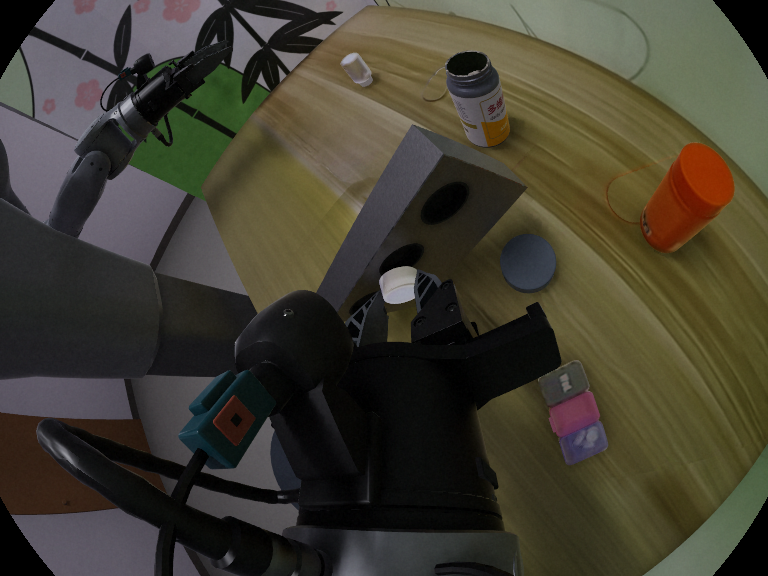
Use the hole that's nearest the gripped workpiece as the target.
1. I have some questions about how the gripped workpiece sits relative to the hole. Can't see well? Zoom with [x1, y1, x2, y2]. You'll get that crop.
[330, 200, 440, 310]
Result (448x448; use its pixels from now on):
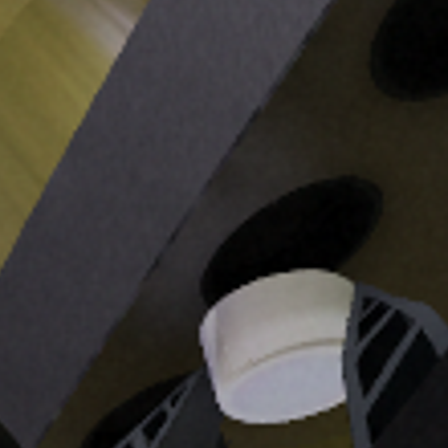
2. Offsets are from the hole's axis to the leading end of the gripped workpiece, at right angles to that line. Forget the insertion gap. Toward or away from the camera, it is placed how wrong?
Too far away from the camera
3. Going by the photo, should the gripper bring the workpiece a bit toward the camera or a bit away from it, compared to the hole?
A bit toward the camera, 7.6 mm.
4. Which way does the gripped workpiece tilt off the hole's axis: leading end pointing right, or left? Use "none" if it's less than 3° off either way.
right
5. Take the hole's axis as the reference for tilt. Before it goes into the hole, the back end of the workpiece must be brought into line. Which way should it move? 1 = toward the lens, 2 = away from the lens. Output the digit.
2
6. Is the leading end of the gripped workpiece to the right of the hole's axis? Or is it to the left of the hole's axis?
left
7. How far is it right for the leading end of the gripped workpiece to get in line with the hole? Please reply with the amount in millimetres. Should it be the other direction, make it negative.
8.1
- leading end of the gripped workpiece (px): [278, 313]
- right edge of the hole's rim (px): [372, 199]
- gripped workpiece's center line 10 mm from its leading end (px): [293, 364]
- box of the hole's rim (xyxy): [211, 184, 374, 306]
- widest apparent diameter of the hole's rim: 186 px
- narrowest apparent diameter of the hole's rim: 84 px
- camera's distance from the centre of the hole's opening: 20.3 cm
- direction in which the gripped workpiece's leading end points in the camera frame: [-0.24, -0.86, 0.46]
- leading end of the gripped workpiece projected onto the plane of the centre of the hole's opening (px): [263, 290]
